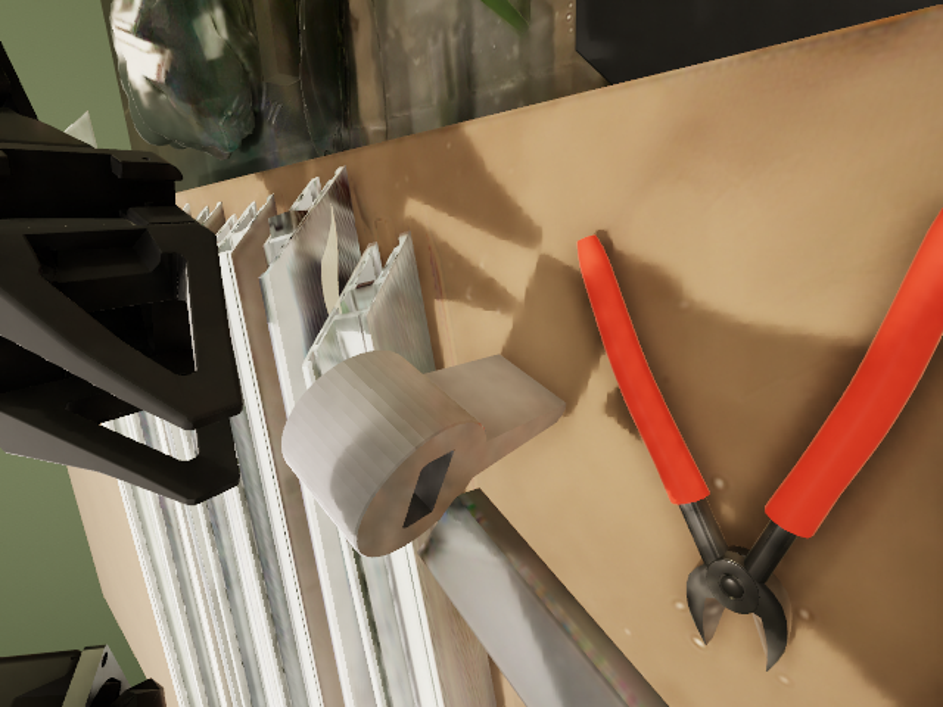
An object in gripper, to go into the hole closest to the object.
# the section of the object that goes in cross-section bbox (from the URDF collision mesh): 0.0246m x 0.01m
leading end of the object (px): (446, 521)
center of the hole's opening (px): (427, 490)
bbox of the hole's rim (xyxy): [401, 449, 454, 531]
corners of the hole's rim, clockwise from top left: (422, 466), (454, 449), (432, 511), (401, 531)
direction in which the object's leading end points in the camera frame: [-0.63, -0.59, 0.50]
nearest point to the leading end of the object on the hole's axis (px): (450, 514)
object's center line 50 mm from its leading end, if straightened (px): (592, 672)
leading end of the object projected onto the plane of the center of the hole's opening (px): (423, 496)
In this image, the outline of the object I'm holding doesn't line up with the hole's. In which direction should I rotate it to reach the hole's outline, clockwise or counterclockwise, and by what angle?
Counterclockwise, 14°.
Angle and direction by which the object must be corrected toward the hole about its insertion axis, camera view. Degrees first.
14° counterclockwise
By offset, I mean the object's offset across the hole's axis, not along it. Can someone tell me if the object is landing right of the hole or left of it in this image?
It's landing left of it.
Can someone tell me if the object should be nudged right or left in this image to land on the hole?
It should be nudged right.
